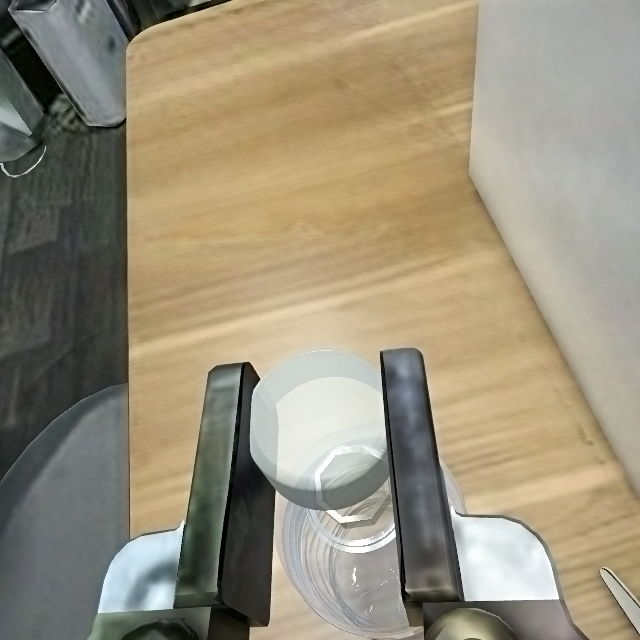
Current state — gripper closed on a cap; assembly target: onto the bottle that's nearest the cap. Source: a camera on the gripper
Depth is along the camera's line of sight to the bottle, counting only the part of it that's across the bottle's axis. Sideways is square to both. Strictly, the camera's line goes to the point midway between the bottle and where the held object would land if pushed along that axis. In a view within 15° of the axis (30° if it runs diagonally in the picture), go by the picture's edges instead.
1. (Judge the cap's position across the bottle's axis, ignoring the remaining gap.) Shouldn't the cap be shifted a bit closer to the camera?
No
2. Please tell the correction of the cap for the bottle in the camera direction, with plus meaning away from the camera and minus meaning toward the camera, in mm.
+5.8 mm
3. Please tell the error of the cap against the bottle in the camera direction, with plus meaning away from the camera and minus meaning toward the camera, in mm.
-5.8 mm
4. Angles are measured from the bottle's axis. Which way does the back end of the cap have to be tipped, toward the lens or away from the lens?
Toward the lens
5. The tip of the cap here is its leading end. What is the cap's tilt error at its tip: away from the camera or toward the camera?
The tip is off by 4° toward the camera.
